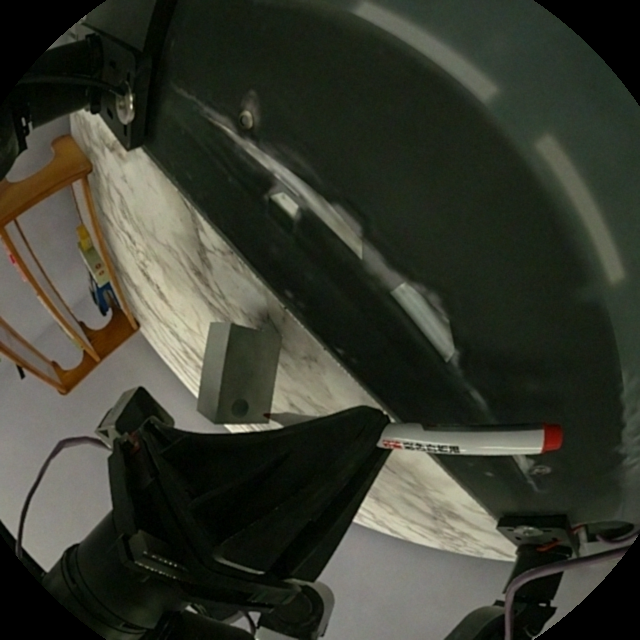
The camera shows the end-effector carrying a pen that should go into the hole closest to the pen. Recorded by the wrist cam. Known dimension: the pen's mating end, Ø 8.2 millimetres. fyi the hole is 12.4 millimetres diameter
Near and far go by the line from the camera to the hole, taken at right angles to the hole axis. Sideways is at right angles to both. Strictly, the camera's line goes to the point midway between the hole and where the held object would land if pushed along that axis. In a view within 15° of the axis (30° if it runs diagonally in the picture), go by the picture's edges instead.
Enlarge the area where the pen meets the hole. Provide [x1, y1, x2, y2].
[220, 360, 330, 470]
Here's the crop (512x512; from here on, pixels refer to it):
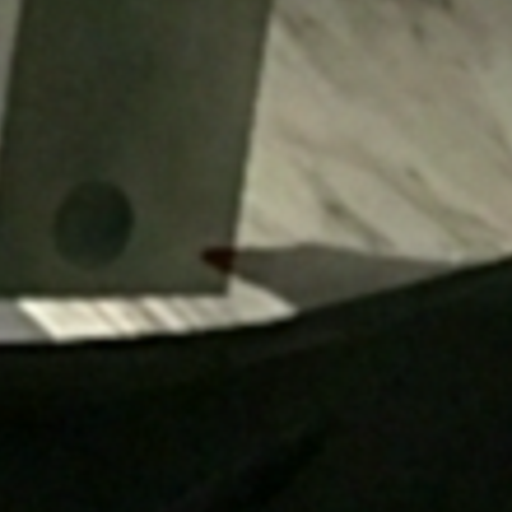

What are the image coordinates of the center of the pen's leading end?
(203, 255)

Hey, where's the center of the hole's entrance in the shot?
(93, 225)

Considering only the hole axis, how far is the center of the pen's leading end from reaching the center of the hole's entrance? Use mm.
23 mm

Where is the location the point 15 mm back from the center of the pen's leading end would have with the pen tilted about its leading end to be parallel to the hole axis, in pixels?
(284, 291)

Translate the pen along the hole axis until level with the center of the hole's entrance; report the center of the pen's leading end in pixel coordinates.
(103, 206)

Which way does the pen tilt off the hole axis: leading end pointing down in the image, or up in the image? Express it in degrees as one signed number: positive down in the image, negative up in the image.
+9

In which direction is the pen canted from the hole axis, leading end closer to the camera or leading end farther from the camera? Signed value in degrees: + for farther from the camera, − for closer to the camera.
-4

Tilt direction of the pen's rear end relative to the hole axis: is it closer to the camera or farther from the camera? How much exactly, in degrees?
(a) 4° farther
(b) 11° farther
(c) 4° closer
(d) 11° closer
a

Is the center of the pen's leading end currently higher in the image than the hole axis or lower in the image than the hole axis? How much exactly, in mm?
3 mm higher

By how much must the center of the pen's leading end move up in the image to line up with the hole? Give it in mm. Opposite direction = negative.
-3

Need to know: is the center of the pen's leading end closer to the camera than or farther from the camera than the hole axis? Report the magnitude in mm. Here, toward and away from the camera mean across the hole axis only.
0 mm

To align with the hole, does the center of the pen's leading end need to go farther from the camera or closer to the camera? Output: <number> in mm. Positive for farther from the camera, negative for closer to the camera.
0
